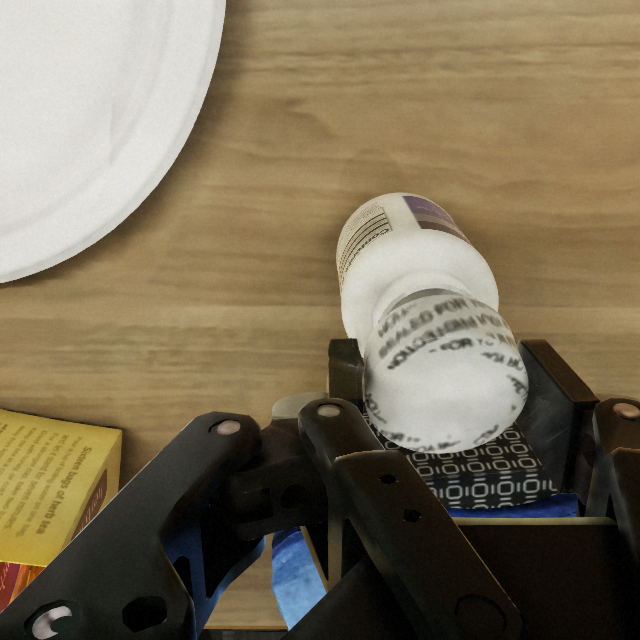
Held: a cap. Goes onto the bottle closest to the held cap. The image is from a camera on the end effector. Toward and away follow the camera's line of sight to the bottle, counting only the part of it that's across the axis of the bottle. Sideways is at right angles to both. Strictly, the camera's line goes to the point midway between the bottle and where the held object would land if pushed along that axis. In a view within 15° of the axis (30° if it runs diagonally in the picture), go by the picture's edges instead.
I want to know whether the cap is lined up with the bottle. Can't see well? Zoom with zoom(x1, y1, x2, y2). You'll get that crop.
zoom(320, 200, 590, 470)
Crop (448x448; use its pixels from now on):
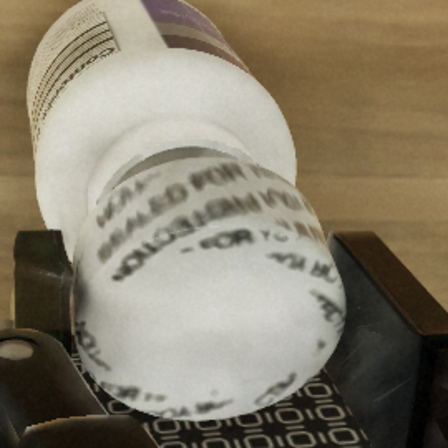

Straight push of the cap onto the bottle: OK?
Not yet. Swing the cap's back end 6° right and 15° closer to the camera, pivoting on its leading end. Then slide it straight on.

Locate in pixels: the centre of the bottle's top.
(186, 229)

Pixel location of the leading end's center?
(195, 252)

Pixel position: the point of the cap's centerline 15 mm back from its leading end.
(211, 321)

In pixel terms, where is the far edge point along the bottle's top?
(218, 308)

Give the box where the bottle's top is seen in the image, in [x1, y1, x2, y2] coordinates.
[90, 138, 283, 315]

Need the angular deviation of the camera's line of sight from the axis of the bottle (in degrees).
26°

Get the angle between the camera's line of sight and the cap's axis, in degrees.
42°

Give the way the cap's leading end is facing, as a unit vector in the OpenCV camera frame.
[-0.01, -0.62, 0.79]

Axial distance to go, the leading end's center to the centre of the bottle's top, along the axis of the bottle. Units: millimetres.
8.0 mm

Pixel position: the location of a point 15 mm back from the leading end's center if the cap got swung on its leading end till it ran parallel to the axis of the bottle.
(213, 298)

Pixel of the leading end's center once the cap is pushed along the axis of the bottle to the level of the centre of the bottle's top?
(187, 231)
